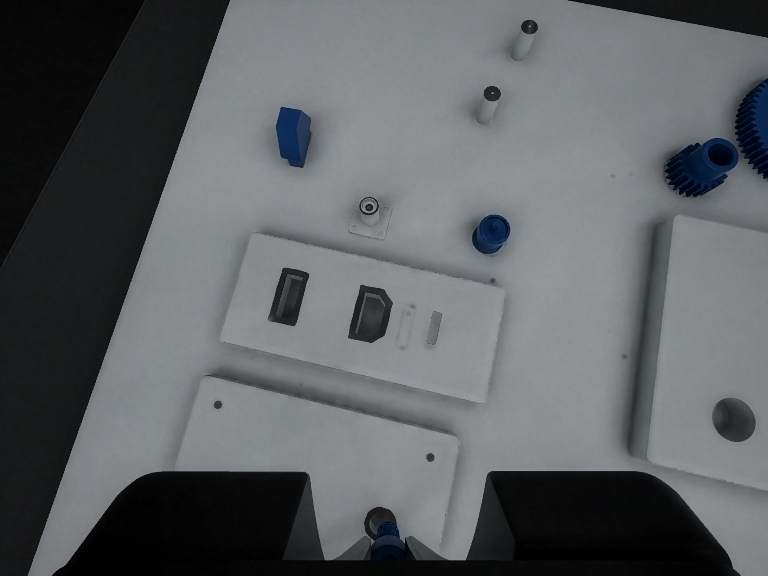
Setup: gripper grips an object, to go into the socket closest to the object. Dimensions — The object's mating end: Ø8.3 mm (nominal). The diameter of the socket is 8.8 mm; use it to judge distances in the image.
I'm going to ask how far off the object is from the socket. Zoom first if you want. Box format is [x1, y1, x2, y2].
[340, 476, 440, 576]
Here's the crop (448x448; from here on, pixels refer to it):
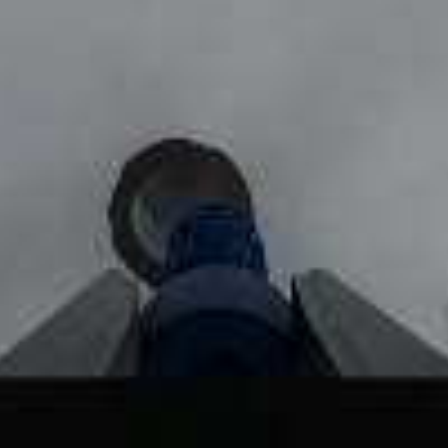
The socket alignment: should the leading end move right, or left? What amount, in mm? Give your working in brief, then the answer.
Leading end at (215, 254), socket at (181, 216)
Gap along the axis ≈ 9.8 mm
Pushed straight in, it lands at (215, 214)
Its miss has a component of 33.8 px right
Scale that way ≈ 11.36 px/mm
Offset = 33.8 / 11.36 = 3.0 mm
Answer: Left, 3.0 mm
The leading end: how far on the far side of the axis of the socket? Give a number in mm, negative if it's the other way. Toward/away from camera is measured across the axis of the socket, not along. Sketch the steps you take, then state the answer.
Leading end at (215, 254), socket at (181, 216)
Gap along the axis ≈ 9.8 mm
Pushed straight in, it lands at (215, 214)
Its miss has a component of 3.3 px to the near side
Scale that way ≈ 12.34 px/mm
Offset = 3.3 / 12.34 = 0.3 mm
Answer: -0.3
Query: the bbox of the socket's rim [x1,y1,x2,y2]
[131, 163, 231, 271]
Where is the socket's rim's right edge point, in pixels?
(231, 218)
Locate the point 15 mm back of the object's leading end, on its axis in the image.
(217, 328)
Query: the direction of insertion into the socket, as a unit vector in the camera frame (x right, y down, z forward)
[0.01, 0.19, 0.98]
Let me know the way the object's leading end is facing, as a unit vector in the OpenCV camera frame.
[0.00, 0.19, 0.98]
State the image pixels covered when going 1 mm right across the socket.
11.4
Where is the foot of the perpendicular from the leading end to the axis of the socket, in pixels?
(179, 257)
